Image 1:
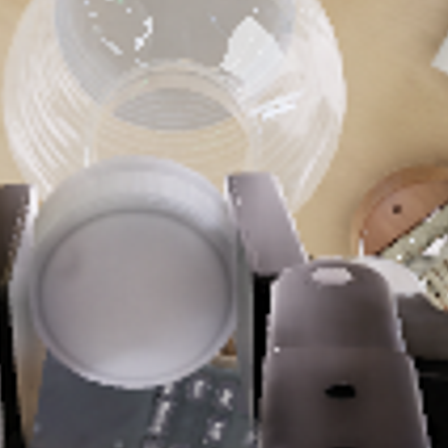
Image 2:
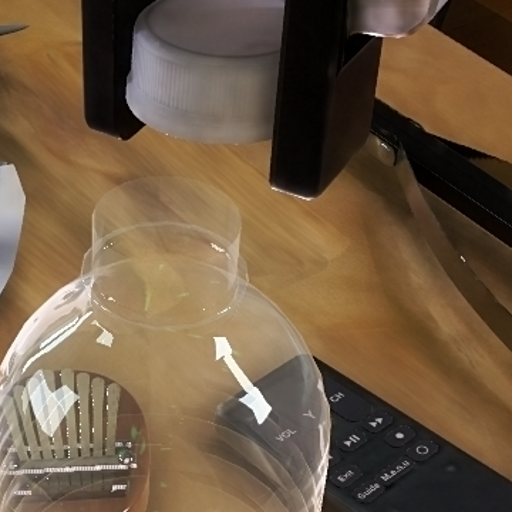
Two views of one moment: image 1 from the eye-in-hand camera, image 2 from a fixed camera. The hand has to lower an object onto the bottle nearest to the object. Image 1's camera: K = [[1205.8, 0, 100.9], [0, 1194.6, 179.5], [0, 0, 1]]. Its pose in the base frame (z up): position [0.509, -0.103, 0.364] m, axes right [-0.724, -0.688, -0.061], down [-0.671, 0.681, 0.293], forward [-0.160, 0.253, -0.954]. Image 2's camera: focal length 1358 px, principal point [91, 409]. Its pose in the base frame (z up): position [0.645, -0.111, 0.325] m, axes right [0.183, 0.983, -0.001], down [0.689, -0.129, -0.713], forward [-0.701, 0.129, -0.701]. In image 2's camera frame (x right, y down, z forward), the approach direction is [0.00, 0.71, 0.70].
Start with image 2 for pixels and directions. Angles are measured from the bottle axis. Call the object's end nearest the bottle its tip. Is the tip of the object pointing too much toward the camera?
Yes
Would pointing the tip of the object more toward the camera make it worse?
Yes
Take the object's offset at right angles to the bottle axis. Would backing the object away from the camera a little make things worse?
Yes
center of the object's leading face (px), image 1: [135, 255]
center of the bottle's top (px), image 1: [171, 148]
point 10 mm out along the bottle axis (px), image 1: [171, 166]
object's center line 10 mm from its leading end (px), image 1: [135, 288]
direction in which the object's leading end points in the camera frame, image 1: [0.02, -0.36, 0.93]
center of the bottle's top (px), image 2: [164, 267]
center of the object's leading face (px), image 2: [220, 98]
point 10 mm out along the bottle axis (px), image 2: [166, 217]
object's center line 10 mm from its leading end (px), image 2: [225, 35]
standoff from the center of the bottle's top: 30.0 mm
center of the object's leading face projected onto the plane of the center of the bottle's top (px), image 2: [208, 257]
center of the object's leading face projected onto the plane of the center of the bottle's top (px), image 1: [141, 187]
